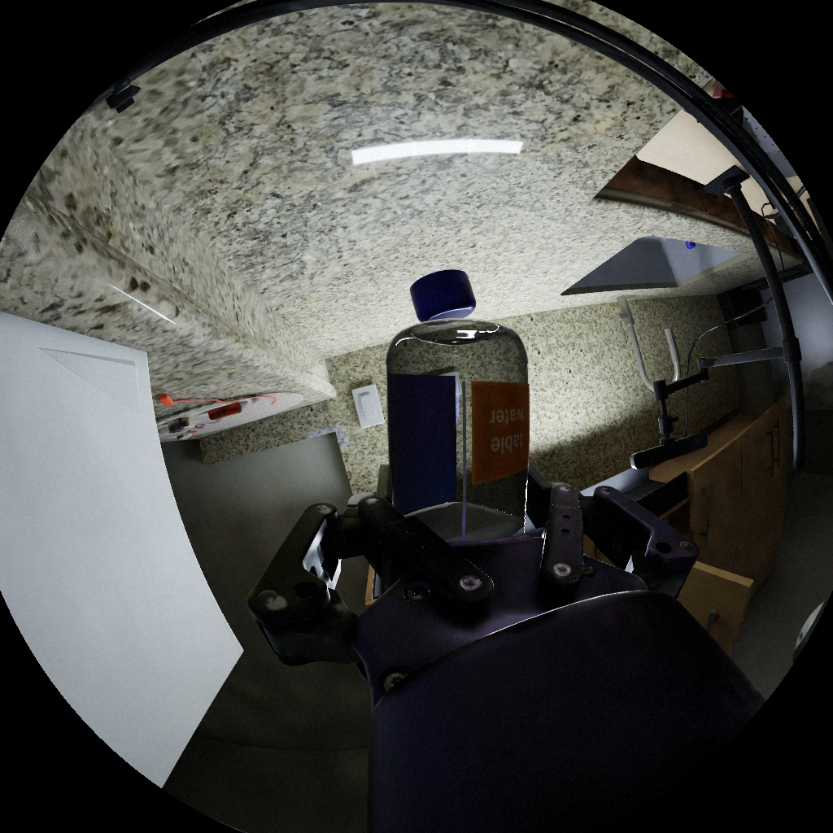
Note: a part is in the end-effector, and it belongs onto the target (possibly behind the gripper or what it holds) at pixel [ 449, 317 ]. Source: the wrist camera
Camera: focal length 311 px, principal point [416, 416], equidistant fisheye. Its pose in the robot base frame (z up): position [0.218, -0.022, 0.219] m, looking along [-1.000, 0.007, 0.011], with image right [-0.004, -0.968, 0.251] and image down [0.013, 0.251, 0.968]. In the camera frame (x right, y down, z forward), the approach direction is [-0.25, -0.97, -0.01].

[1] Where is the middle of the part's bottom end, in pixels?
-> [456, 330]
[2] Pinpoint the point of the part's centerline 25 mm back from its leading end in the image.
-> [457, 380]
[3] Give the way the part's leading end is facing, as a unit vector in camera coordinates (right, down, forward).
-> [-0.02, -1.00, -0.06]
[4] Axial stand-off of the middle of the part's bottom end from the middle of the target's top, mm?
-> 7.1 mm
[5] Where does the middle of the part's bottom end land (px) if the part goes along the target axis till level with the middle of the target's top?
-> [452, 317]
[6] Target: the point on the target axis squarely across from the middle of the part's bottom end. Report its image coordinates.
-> [452, 331]
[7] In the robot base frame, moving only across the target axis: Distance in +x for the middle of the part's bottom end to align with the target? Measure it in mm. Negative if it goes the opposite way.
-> -0.3
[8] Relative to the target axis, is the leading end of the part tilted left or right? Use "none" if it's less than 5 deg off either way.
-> Right
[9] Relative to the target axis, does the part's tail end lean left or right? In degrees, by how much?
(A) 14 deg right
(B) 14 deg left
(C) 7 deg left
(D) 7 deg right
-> B
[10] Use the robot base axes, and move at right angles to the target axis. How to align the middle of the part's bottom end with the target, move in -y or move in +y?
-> +y
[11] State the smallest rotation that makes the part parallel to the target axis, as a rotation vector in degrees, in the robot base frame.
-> [13, 3, 0]
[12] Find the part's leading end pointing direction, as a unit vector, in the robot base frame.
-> [0.05, -0.23, -0.97]
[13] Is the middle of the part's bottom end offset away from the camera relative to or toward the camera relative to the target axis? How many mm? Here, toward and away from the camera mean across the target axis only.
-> 0.0 mm
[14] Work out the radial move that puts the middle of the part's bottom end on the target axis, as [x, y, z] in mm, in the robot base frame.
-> [-0.3, 1.7, 0.0]
